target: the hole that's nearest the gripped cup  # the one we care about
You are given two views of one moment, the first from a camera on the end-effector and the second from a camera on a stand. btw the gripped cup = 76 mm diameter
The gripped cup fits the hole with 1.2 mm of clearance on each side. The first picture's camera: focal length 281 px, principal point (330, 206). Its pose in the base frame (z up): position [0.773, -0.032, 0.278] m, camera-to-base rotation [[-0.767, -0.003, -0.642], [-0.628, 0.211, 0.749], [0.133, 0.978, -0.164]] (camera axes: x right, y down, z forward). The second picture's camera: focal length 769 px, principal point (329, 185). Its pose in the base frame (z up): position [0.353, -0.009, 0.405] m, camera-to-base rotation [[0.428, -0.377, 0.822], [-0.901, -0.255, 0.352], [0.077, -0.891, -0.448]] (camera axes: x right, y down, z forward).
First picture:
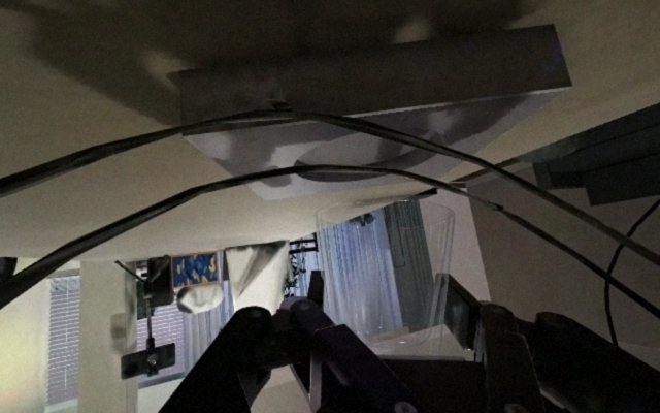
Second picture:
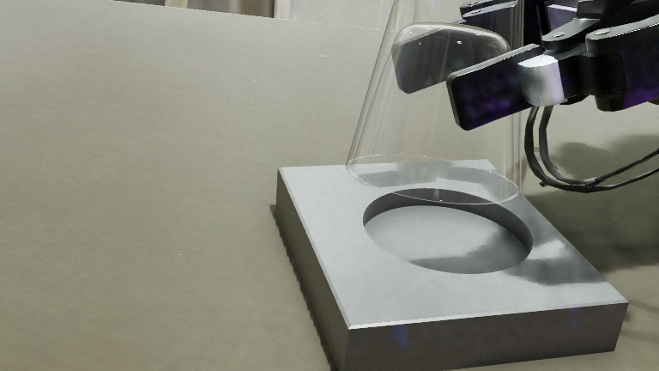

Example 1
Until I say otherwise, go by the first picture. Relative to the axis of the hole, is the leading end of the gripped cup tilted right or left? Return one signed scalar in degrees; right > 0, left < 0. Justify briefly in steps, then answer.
Leading end at (381, 216)
50 mm back along its center line: (382, 310)
If it were straight, that would be at (396, 308)
The difference has a component of 14.4 px left
At about 1.92 px/mm, that's 14.4 / 1.92 = 7.5 mm
Its tail end leans asin(7.5 / 50) = 9° that way, so its leading end points right
Answer: 9

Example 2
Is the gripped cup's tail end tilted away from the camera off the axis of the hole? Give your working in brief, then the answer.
If it were straight, the gripped cup would be seen about 84° from end-on
It's seen about 78° from end-on
Its tail end leans 84 - 78 = 6° towards the camera, so its leading end points away from the camera
Answer: No

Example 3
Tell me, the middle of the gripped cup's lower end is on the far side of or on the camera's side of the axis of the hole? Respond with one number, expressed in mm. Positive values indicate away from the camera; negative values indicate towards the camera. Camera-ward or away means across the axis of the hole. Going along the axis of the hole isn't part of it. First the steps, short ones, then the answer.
The first picture: leading end at (381, 216), hole at (366, 161)
The second picture: leading end at (431, 177), hole at (447, 226)
Let g be the gap along the axis, d the offset away from the first picture's camera, and s the offset to the right in the first picture
s ≈ 3.0 mm
In the first picture it looks 32.1 mm out along the axis: 0.95 g + 0.3 d = 32.1
In the second picture it looks -9.9 mm across the axis (right is positive): -0.8 d + 0.6 s = -9.9
Solving: g = 29.2 mm, d = 14.6 mm
Answer: 14.6
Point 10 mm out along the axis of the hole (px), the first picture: (369, 179)
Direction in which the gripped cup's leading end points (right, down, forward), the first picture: [0.04, -0.97, 0.24]
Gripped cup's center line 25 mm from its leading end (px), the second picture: (440, 121)
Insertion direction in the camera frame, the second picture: [-0.08, 0.89, 0.45]
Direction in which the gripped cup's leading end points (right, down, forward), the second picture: [-0.11, 0.95, 0.28]
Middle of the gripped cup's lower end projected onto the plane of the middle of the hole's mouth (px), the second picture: (423, 234)
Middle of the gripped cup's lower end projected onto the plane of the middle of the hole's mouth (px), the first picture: (373, 167)
